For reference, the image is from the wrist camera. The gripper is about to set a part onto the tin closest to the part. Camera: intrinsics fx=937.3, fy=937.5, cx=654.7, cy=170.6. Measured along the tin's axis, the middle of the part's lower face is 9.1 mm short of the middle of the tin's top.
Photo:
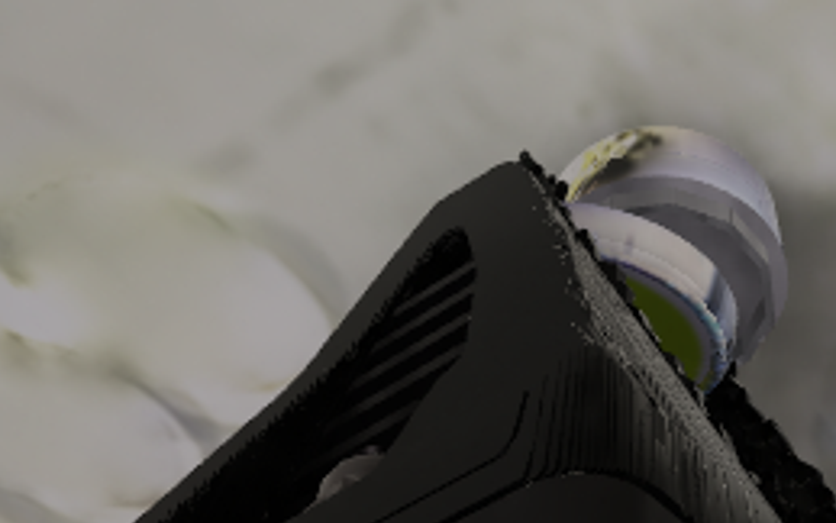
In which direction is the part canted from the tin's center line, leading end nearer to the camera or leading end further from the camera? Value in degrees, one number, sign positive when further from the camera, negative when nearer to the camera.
-16.1
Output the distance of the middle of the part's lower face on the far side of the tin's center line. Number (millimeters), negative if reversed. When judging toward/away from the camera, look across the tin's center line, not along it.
-5.9
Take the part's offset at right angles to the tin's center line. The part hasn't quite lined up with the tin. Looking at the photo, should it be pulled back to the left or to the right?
It should be pulled back to the right.
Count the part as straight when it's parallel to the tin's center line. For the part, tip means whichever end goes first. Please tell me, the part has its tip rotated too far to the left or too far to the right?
Too far to the right.
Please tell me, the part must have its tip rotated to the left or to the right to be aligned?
To the left.
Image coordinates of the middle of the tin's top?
x=659, y=304
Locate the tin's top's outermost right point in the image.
x=775, y=312
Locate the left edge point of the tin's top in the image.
x=543, y=296
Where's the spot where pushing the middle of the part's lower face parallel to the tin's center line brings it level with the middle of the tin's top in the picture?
x=592, y=267
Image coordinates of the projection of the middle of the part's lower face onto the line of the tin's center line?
x=659, y=341
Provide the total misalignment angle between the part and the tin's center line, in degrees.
17.3
